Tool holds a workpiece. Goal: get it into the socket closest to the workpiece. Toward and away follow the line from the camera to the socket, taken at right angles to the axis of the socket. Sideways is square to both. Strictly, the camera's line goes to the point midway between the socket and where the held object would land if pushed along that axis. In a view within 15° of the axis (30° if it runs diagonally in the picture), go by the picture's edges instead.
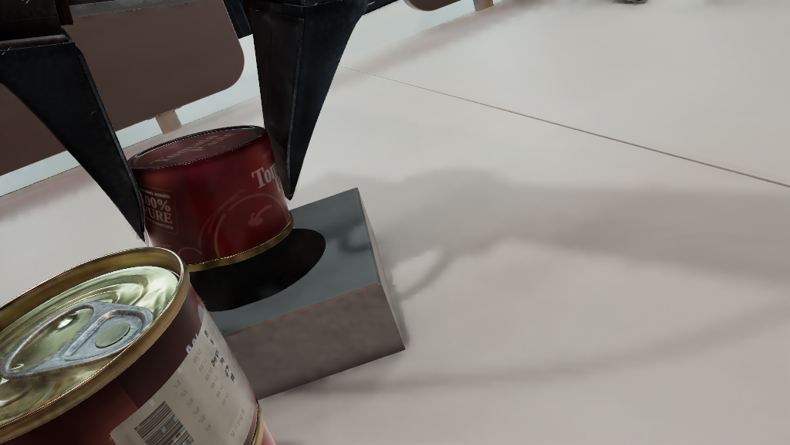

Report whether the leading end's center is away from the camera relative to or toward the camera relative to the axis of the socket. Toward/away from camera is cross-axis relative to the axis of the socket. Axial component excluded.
away

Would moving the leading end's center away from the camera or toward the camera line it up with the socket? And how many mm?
toward, 15 mm

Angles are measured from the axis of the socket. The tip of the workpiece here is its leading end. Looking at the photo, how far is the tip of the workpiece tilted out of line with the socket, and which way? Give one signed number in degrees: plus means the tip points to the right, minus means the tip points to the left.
-8°
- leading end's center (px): (226, 239)
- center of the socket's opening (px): (256, 266)
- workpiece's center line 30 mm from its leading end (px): (203, 167)
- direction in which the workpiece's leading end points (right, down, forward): [0.18, 0.91, 0.37]
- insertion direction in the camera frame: [0.29, 0.86, 0.42]
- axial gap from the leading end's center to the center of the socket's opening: 9 mm
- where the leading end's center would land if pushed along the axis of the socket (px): (235, 259)
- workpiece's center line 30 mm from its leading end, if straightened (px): (193, 171)
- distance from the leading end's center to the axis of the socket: 16 mm
